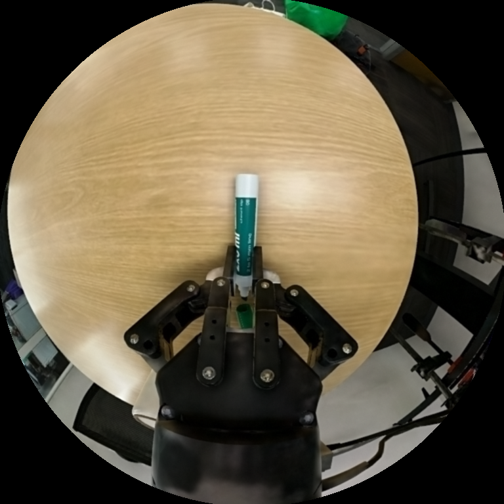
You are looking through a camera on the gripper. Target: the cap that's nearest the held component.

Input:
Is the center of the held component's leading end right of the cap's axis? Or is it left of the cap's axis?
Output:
right
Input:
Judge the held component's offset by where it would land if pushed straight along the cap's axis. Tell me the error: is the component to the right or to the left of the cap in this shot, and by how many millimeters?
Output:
To the right, 4 millimeters
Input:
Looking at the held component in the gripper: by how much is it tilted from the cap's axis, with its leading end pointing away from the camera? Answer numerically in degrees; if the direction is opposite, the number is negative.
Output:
3.3
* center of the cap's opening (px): [243, 307]
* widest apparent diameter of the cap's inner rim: 14 px
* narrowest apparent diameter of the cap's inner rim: 8 px
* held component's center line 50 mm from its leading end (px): [246, 250]
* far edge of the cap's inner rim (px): [242, 304]
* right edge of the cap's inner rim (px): [249, 305]
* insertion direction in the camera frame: [0.22, 0.93, 0.31]
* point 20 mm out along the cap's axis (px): [238, 290]
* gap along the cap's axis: 8 mm
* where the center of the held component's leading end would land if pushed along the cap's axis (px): [247, 306]
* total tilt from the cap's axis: 14.5 degrees
